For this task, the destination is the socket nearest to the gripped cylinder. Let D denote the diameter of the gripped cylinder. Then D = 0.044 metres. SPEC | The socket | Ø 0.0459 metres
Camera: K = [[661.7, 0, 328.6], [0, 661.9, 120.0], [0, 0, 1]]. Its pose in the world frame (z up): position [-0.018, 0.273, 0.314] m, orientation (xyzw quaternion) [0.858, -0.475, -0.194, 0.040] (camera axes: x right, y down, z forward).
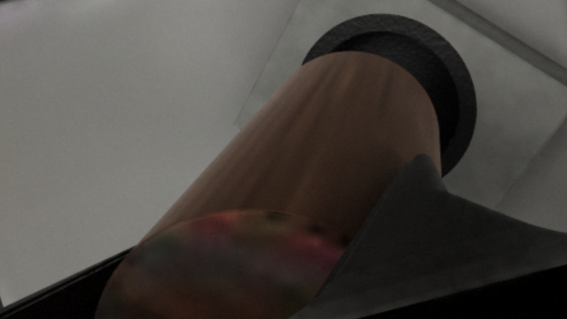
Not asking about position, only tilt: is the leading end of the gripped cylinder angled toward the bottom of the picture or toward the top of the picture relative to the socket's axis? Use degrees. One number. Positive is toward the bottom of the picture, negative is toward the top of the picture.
-1
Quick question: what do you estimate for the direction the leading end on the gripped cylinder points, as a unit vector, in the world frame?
[-0.06, 0.15, -0.99]
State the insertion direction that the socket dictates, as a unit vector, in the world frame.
[0.00, 0.00, -1.00]
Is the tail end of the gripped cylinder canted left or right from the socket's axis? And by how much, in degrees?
Right, 9°
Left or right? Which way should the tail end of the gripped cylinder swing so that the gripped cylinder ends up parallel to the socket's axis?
Left
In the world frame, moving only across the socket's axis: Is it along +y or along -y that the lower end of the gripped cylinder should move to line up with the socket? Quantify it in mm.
-y, 0.6 mm
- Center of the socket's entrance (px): (381, 107)
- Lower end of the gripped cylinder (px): (352, 135)
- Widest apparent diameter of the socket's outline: 153 px
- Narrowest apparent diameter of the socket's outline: 144 px
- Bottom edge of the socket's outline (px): (380, 179)
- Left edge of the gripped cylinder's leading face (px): (268, 132)
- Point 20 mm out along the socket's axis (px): (365, 124)
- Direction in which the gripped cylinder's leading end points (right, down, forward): [0.14, -0.28, 0.95]
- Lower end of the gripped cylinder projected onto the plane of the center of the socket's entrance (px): (380, 106)
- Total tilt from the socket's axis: 9°
